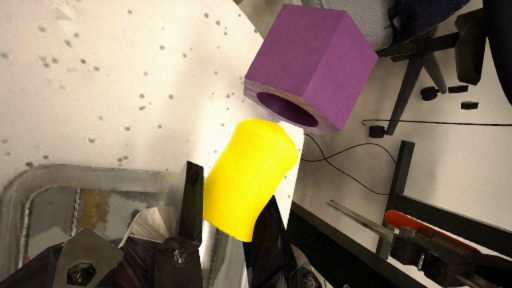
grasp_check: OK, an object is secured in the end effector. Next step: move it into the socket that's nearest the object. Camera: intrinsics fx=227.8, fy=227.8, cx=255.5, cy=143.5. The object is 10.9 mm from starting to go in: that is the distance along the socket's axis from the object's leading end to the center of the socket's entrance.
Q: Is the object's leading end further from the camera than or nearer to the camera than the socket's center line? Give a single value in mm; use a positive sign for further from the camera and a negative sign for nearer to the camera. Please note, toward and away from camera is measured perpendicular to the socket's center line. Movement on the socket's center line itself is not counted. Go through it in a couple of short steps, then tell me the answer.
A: Leading end at (277, 126), socket at (286, 110)
Gap along the axis ≈ 10.9 mm
Pushed straight in, it lands at (287, 106)
Its miss has a component of 4.5 px nearer to the camera
Scale that way ≈ 0.54 px/mm
Offset = 4.5 / 0.54 = 8.3 mm
Answer: -8.3
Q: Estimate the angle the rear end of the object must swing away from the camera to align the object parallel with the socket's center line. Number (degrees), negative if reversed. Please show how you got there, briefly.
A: If it were straight, the object would be seen about 80° from end-on
It's seen about 73° from end-on
Its rear end leans 80 - 73 = 7° nearer to the camera, so its leading end points further from the camera
Answer: +7
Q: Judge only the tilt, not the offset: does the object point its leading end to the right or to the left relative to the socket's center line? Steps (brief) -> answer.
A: Leading end at (277, 126)
30 mm back along its center line: (242, 180)
If it were straight, that would be at (247, 183)
The difference has a component of 5.6 px to the left
At about 2.2 px/mm, that's 5.6 / 2.2 = 2.5 mm
Its rear end leans asin(2.5 / 30) = 5° that way, so its leading end points to the right
Answer: right
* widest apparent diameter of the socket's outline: 69 px
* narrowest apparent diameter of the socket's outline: 18 px
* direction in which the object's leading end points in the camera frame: [0.53, -0.82, 0.19]
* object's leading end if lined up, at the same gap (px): (276, 129)
